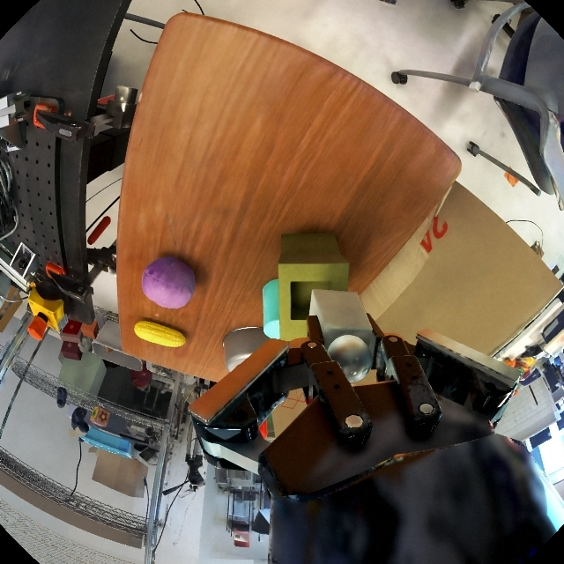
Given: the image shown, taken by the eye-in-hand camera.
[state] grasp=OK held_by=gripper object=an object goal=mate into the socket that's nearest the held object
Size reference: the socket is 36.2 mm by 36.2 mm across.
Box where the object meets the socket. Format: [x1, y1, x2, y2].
[250, 250, 410, 410]
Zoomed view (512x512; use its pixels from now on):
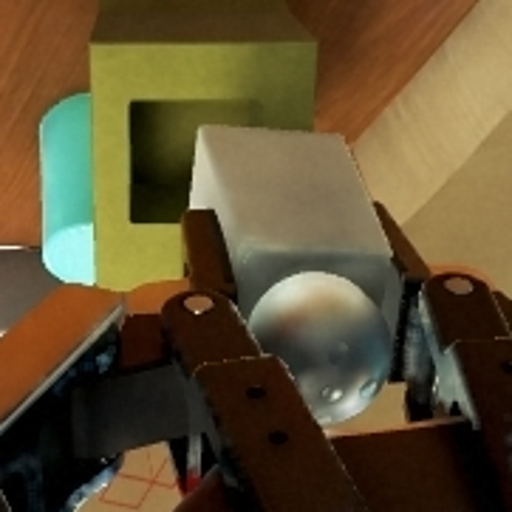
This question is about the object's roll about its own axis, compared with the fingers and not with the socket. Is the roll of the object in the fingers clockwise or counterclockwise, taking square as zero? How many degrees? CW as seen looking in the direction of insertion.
6° clockwise
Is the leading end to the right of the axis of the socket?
yes
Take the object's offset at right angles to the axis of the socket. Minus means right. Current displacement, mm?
-14.7 mm
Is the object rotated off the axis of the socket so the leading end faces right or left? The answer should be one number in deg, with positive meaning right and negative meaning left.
-1
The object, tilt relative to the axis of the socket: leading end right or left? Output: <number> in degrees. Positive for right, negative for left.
-1
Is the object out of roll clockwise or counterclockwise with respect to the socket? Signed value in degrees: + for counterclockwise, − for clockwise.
-5
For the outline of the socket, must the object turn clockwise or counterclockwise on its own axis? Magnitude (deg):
5° counterclockwise
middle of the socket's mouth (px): (194, 163)
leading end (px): (262, 196)
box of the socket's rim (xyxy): [127, 99, 263, 224]
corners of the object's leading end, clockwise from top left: (197, 122), (343, 132), (320, 264), (182, 257)
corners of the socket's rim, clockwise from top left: (127, 100), (263, 99), (257, 223), (129, 224)
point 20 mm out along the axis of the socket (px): (199, 191)
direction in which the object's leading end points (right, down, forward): [0.03, -0.29, 0.96]
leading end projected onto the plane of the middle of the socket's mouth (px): (248, 157)
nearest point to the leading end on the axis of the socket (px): (201, 203)
